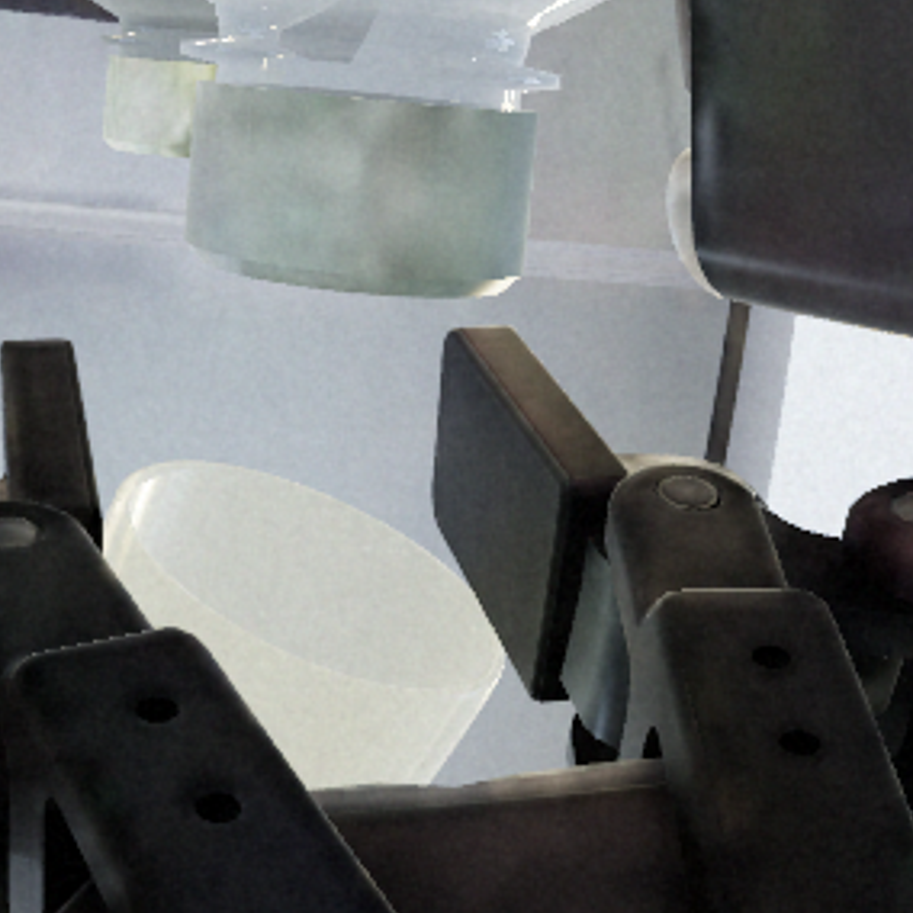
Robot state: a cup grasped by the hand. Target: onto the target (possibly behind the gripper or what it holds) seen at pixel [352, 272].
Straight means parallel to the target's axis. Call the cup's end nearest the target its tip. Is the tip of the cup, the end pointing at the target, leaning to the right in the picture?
Yes

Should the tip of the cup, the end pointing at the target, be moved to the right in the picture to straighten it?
No

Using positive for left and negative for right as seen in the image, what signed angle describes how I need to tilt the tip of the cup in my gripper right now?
17.8°

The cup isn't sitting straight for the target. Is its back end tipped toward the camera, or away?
Away

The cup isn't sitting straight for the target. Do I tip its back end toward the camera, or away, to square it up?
Toward

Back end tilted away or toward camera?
away

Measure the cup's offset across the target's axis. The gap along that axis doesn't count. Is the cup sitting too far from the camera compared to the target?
Yes

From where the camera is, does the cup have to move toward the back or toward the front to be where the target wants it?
front
